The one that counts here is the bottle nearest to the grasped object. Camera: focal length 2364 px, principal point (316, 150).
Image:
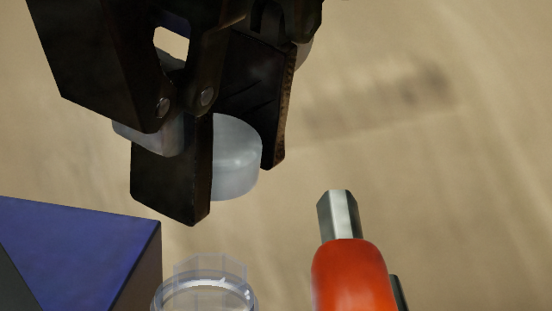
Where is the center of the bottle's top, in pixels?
(210, 273)
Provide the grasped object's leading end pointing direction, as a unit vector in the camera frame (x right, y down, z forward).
[-0.07, 0.83, 0.56]
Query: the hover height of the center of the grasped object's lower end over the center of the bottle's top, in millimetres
33 mm
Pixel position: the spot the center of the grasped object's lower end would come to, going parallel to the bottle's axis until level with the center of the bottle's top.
(209, 273)
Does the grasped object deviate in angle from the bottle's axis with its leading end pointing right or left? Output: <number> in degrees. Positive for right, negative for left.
-3
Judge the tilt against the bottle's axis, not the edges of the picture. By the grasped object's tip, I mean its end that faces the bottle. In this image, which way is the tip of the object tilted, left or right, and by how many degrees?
Left, 3 degrees
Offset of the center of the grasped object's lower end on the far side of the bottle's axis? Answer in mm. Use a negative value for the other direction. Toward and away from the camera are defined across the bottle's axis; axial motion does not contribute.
0
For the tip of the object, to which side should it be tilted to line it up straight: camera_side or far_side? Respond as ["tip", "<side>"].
["tip", "camera_side"]
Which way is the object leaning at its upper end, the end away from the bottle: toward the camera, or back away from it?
Toward the camera
